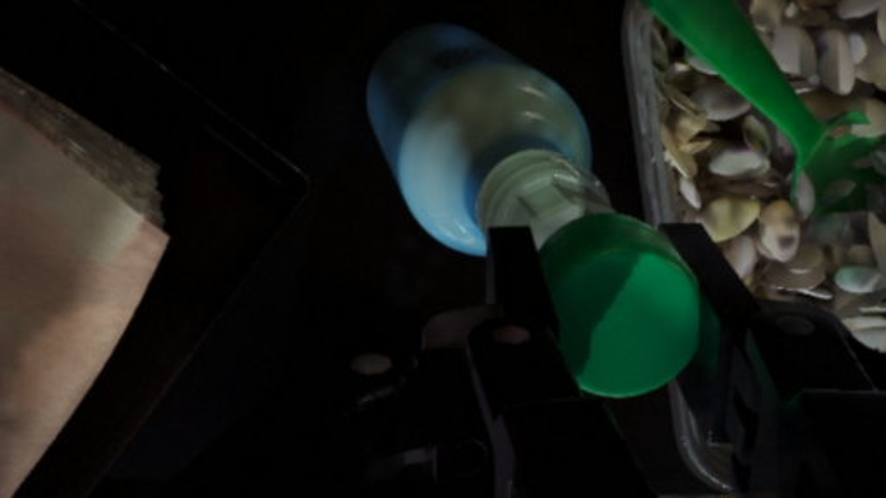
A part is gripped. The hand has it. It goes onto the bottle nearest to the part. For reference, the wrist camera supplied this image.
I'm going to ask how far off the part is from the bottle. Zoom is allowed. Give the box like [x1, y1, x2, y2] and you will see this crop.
[460, 110, 740, 390]
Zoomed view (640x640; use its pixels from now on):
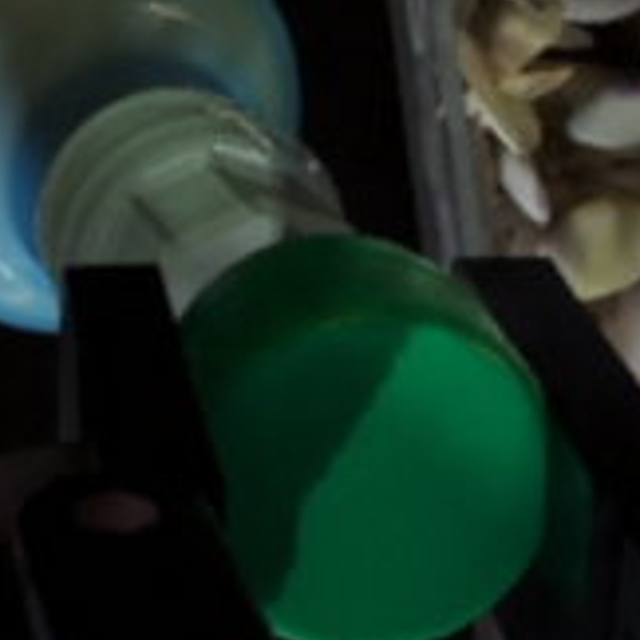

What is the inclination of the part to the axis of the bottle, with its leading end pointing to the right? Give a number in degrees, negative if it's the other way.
7

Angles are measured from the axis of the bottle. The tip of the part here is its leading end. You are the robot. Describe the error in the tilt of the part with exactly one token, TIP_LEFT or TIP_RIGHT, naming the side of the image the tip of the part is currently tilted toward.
TIP_RIGHT

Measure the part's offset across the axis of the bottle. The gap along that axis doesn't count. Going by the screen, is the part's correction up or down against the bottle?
The correction is up on the screen.

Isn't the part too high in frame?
No
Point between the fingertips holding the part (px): (296, 376)
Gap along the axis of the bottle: 0.0126 m
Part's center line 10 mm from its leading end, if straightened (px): (367, 448)
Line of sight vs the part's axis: 22 degrees
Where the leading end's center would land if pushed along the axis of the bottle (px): (273, 339)
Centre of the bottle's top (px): (259, 324)
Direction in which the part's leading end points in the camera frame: [-0.03, -0.29, 0.96]

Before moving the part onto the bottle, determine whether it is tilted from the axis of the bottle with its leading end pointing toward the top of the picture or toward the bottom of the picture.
Down
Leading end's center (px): (323, 396)
